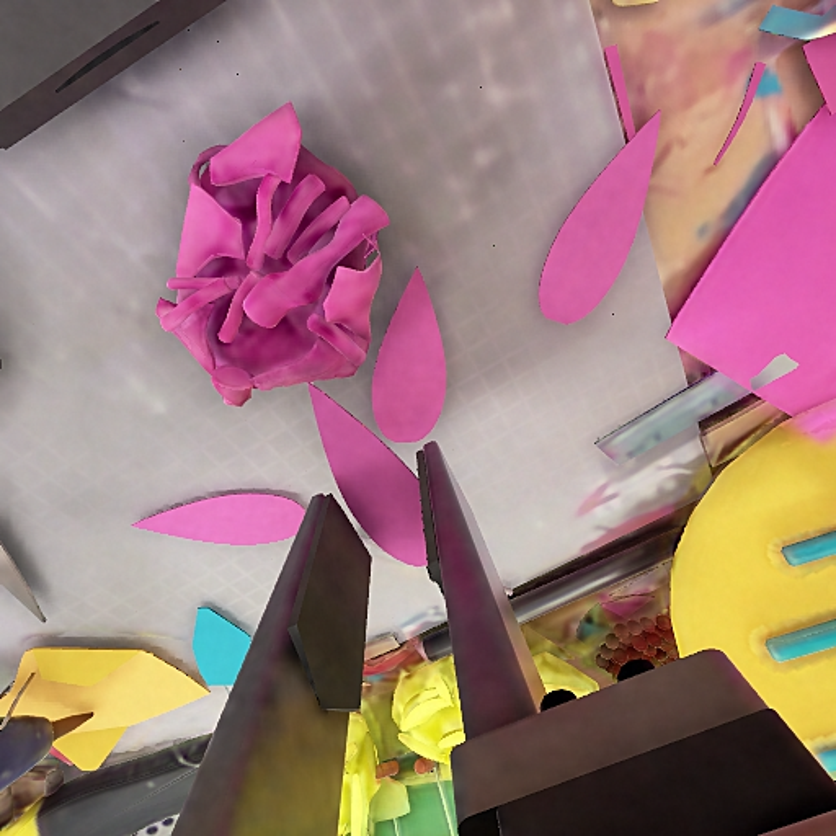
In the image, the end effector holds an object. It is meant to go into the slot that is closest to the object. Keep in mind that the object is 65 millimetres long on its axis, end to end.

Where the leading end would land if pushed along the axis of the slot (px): [106, 56]
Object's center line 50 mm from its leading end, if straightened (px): [404, 537]
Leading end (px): [308, 382]

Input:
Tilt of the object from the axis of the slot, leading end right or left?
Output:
Left

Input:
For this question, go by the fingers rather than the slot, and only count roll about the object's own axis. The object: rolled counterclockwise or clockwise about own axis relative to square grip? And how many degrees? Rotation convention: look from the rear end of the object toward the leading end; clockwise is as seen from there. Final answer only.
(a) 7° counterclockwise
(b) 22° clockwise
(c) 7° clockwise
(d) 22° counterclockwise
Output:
d

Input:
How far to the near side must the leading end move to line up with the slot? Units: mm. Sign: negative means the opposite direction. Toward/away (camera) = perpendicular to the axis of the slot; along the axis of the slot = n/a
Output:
0

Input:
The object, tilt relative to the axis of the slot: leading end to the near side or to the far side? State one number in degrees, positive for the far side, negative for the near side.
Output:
-5

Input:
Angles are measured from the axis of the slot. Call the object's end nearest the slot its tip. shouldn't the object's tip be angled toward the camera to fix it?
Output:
no
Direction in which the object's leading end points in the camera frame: [-0.47, -0.81, -0.35]
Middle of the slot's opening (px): [104, 56]
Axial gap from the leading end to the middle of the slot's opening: 78 mm
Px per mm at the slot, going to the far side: 3.5

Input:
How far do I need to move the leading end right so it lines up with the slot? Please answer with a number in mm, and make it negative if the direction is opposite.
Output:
0
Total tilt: 5°
